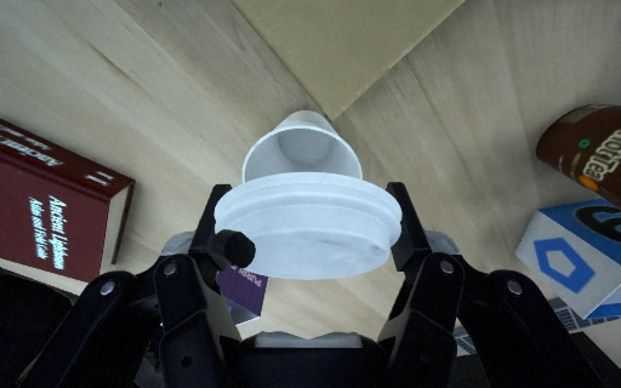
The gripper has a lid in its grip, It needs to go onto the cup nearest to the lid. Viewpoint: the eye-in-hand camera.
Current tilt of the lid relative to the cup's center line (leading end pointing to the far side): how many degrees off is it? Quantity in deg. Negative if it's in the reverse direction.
-21
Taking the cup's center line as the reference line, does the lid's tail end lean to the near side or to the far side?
far side
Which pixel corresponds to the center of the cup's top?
(302, 185)
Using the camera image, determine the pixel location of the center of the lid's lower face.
(308, 229)
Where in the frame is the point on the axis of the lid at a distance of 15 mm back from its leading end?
(308, 261)
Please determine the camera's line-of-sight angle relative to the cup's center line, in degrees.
32 degrees
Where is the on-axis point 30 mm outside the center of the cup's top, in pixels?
(299, 216)
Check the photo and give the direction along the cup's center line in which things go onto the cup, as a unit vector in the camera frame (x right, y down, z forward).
[0.01, -0.56, 0.83]
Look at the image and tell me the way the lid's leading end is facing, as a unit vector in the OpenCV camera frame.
[0.00, -0.82, 0.57]
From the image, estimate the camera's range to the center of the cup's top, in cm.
12.7 cm
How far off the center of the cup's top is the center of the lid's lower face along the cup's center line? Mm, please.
39.6 mm
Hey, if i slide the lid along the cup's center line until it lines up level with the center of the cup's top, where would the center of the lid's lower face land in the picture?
(309, 185)
